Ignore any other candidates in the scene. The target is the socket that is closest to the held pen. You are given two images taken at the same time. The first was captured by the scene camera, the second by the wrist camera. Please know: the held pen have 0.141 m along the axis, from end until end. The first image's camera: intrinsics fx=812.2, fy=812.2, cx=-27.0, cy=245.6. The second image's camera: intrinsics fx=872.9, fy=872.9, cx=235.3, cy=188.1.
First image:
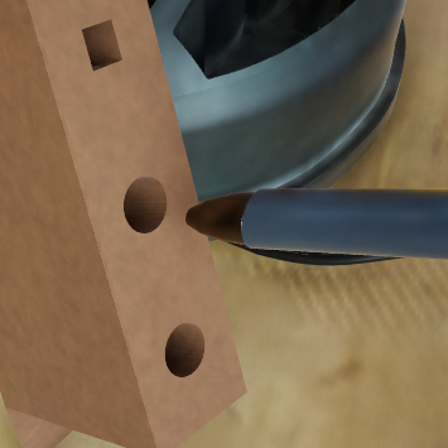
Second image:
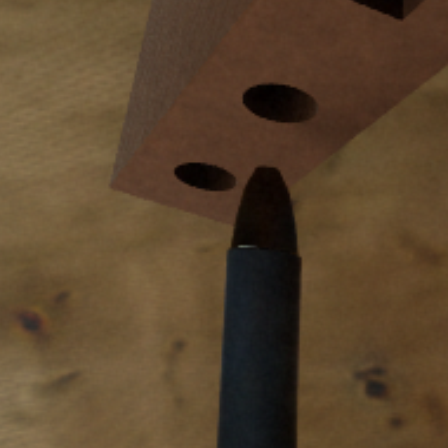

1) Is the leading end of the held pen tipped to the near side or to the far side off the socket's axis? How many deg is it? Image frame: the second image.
7° to the near side
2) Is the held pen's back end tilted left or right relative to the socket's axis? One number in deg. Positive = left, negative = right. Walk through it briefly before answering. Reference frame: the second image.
Leading end at [267, 167]
30 mm back along its center line: [258, 388]
If it were straight, that would be at [236, 381]
The difference has a component of 23.6 px right
At about 7.96 px/mm, that's 23.6 / 7.96 = 3.0 mm
Its back end leans asin(3.0 / 30) = 6° that way, so its leading end points left
Answer: -6
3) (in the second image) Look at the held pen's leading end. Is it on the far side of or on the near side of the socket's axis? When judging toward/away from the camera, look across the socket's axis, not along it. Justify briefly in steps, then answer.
The second image: leading end at [267, 167], socket at [280, 103]
The first image: leading end at [189, 217], socket at [145, 204]
Let g be the gap along the axis, d the offset away from the second image's camera, and s the offset to the right in the second image
s ≈ -0.5 mm
In the second image it looks 8.9 mm out along the axis: 0.86 g + 0.52 d = 8.9
In the first image it looks 2.2 mm across the axis (down is positive): 0.74 d - 0.67 s = 2.2
Solving: g = 8.8 mm, d = 2.5 mm
Answer: Far side
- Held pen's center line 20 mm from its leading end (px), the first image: [304, 220]
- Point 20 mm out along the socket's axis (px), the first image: [238, 203]
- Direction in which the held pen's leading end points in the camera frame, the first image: [-0.68, -0.05, 0.74]
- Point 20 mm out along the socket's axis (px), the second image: [261, 234]
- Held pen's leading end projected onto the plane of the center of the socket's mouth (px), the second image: [275, 112]
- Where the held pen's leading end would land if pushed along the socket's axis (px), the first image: [150, 217]
